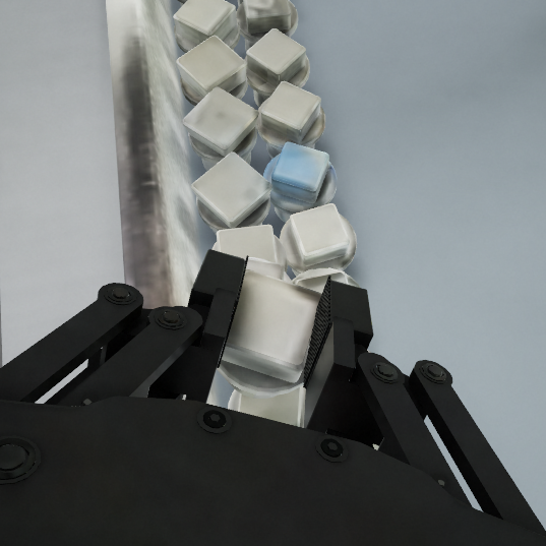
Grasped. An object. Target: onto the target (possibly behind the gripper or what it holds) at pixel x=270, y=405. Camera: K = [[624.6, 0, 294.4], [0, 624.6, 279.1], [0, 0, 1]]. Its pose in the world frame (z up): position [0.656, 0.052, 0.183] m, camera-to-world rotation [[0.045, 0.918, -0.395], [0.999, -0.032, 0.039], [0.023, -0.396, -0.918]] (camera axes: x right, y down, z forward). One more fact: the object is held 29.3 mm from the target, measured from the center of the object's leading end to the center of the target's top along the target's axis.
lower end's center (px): (259, 362)
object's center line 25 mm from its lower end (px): (271, 323)
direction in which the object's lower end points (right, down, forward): [-0.15, 0.47, 0.87]
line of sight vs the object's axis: 21.1°
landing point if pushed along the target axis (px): (262, 389)
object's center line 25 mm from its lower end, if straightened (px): (256, 331)
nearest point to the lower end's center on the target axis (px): (268, 381)
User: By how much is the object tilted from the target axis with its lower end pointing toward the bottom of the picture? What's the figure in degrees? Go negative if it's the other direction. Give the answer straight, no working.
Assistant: 4.7
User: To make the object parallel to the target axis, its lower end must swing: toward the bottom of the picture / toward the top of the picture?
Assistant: up
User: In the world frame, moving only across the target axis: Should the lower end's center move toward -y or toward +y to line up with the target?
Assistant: +y
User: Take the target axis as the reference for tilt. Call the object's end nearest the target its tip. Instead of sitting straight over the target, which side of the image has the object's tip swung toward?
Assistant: Left
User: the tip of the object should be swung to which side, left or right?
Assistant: right
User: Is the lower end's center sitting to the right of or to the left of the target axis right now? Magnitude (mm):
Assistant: left, 2.3 mm
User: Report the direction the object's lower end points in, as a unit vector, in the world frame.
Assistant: [0.08, -0.13, -0.99]
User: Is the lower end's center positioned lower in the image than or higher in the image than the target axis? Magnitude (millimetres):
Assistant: higher, 4.8 mm
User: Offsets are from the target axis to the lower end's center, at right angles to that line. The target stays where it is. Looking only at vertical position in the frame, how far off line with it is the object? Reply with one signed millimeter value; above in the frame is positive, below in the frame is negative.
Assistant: +4.8 mm
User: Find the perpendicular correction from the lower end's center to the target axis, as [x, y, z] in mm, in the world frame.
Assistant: [4.9, 2.1, 0.0]
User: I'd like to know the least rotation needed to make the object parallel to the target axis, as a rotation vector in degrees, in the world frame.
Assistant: [8, 4, 0]
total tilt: 8.8°
